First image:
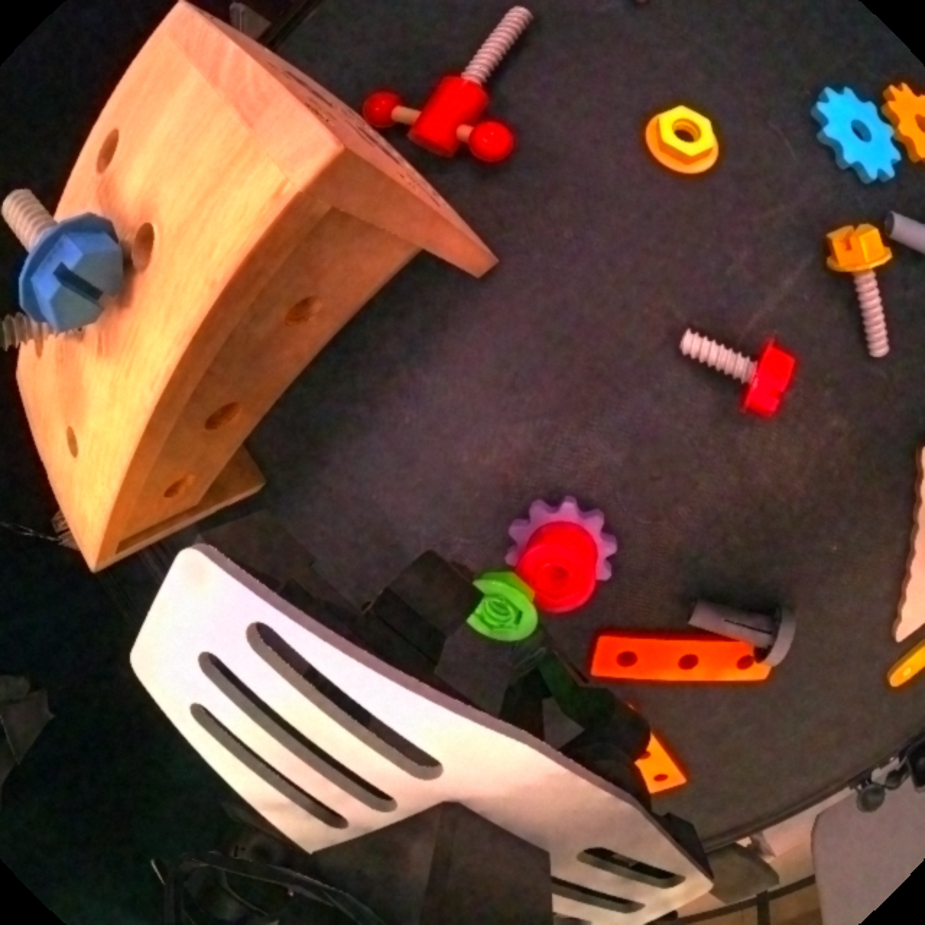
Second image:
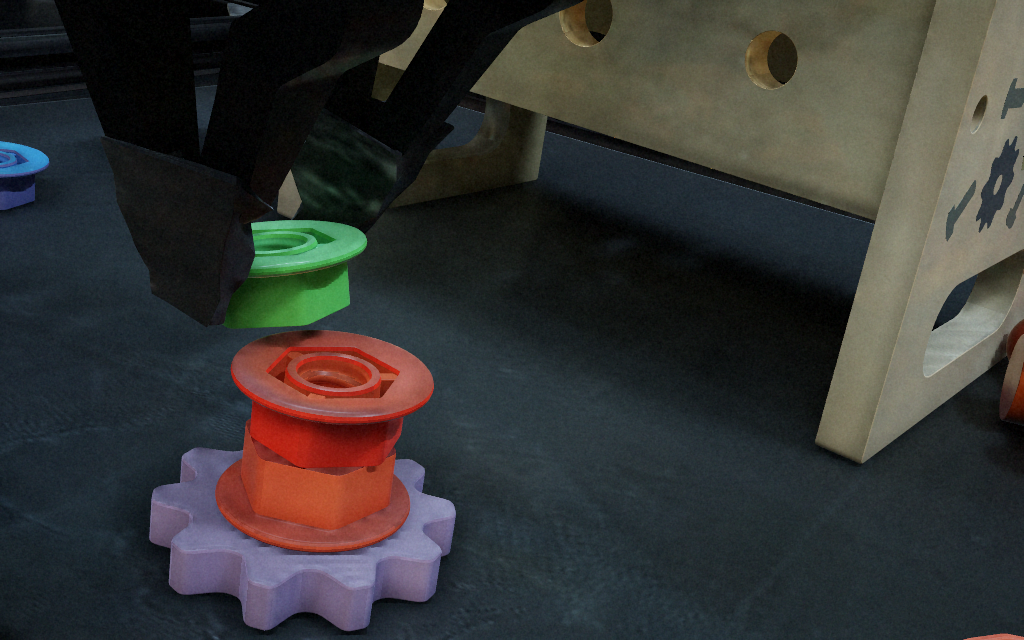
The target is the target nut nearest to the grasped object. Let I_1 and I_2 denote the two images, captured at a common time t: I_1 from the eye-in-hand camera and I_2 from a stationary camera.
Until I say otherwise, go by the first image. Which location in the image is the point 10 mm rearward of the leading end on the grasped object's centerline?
[498, 609]

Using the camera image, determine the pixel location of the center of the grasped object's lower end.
[505, 593]

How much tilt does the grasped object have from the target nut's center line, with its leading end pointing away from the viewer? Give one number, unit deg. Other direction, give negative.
-10.7

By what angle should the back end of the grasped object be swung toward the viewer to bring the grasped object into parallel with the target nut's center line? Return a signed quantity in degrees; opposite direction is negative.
10.7

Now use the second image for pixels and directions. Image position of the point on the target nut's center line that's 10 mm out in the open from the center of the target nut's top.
[340, 314]

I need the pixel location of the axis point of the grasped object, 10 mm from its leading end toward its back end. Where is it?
[272, 255]

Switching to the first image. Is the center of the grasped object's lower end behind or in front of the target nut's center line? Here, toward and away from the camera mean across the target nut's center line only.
behind

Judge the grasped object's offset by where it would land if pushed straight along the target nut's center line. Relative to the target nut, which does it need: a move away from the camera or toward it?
toward

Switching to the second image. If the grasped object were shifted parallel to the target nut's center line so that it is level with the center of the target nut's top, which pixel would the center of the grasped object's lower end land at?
[276, 320]

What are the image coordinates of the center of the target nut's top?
[334, 368]

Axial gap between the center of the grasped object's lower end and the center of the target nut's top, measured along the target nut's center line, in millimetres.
2.5 mm

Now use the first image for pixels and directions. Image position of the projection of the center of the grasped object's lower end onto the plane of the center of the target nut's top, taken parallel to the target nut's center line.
[507, 590]

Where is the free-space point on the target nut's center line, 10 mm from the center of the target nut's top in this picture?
[551, 592]

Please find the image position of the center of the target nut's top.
[554, 579]

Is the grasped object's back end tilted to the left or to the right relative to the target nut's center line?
left

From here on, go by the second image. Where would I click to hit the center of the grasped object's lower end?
[277, 307]
